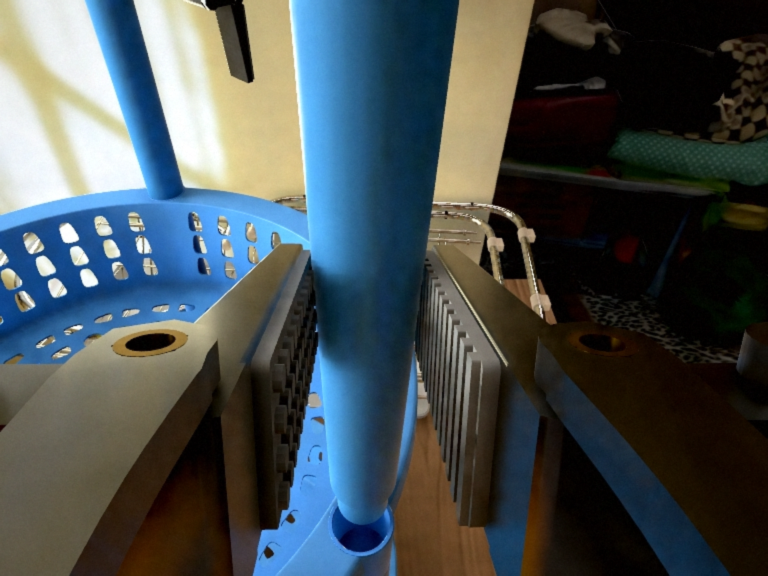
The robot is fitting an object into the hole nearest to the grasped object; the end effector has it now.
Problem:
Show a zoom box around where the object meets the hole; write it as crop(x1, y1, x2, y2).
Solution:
crop(240, 376, 440, 576)
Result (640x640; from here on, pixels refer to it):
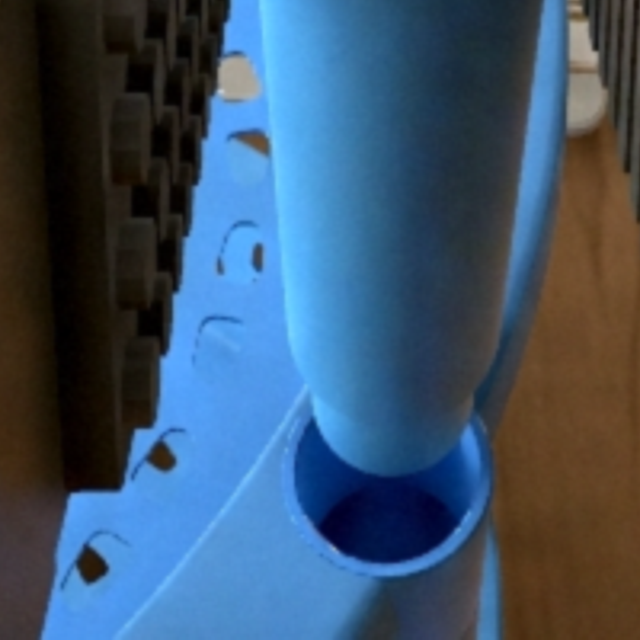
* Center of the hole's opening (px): [387, 467]
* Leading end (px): [392, 396]
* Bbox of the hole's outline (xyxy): [295, 379, 477, 562]
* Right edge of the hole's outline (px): [478, 464]
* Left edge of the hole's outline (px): [295, 470]
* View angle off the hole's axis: 23.5°
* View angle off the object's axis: 22.2°
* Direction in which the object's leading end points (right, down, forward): [-0.04, 0.70, 0.72]
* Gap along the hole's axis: 4.4 mm
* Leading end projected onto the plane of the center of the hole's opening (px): [393, 415]

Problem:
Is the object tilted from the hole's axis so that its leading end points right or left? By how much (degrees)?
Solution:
0.8° left

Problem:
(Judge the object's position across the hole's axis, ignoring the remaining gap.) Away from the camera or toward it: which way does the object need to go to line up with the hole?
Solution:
toward

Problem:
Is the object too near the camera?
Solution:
No

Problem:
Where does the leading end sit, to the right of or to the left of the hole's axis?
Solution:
Right

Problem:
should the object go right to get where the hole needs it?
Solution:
no

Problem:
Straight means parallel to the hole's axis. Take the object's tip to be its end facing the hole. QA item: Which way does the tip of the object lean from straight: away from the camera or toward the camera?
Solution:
The tip leans 3.3° away from the camera.

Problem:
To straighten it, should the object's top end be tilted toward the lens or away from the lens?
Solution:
Away from the lens, 3.3 degrees.
